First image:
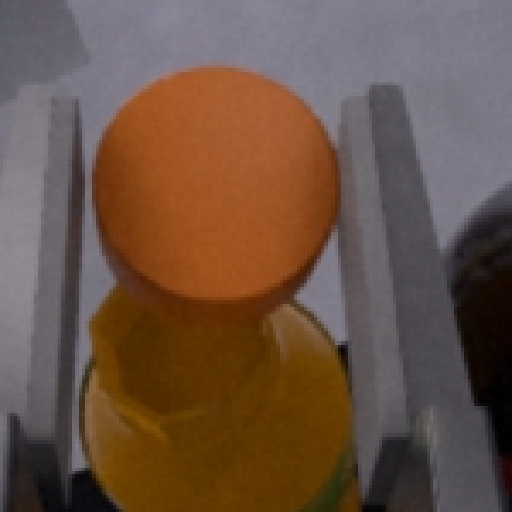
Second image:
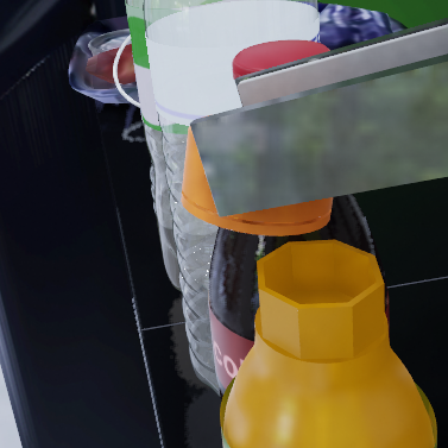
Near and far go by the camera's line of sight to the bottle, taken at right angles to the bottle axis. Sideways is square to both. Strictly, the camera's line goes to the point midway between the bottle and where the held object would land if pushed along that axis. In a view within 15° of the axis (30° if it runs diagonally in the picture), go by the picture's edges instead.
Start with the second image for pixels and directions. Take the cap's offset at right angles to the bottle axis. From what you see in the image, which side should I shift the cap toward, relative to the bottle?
The right
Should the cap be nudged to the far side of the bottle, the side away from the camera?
No
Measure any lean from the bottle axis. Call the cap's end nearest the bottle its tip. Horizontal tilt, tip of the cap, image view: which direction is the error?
Left
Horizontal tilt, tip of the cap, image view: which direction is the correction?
Right
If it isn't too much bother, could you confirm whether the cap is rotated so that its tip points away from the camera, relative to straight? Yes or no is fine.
No
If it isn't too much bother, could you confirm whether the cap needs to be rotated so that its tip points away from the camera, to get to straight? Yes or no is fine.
Yes
